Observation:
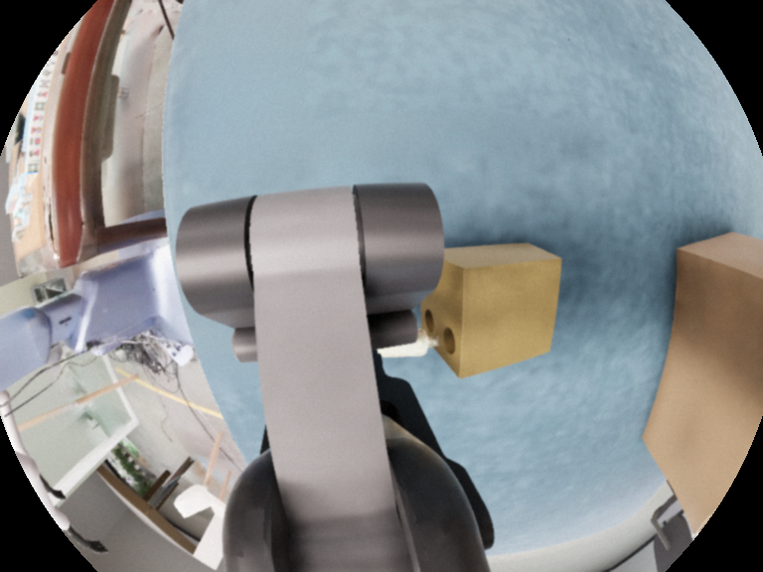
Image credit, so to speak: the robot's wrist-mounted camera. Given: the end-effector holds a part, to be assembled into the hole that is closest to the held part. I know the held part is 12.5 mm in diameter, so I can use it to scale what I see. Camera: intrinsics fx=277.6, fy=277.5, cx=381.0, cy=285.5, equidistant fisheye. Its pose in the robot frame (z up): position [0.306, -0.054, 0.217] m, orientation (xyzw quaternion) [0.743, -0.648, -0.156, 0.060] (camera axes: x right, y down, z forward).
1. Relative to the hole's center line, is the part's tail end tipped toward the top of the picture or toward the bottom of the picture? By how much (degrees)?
8 deg up
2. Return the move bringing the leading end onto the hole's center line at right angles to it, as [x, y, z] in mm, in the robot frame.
[-2.0, 0.3, -1.8]
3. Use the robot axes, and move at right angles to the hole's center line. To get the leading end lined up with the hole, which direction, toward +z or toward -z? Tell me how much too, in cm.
0.2 cm -z
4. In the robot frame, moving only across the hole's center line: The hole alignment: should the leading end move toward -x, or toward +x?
-x
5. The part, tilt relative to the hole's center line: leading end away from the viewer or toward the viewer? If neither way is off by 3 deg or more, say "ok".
toward
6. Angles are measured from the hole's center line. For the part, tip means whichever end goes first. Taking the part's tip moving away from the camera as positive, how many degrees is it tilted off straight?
-13°
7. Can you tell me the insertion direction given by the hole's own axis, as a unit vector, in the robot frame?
[0.17, -0.92, -0.36]
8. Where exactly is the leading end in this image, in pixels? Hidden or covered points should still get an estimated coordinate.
(438, 341)
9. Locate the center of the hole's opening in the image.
(449, 340)
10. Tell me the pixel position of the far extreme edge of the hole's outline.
(444, 341)
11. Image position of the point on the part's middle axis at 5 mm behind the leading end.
(427, 342)
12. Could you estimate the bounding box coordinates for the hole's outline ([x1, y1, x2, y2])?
[443, 327, 455, 354]
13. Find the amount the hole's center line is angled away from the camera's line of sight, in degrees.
67
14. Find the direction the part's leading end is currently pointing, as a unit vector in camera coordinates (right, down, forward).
[1.00, -0.04, -0.07]
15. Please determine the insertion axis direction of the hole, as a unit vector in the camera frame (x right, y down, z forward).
[0.98, -0.12, 0.18]
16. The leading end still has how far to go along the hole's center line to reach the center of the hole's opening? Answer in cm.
0.7 cm
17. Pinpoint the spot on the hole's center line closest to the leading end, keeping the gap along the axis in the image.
(436, 343)
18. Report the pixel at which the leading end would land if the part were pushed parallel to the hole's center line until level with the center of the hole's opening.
(451, 339)
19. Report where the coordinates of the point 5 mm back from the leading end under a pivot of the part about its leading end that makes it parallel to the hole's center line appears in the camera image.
(428, 343)
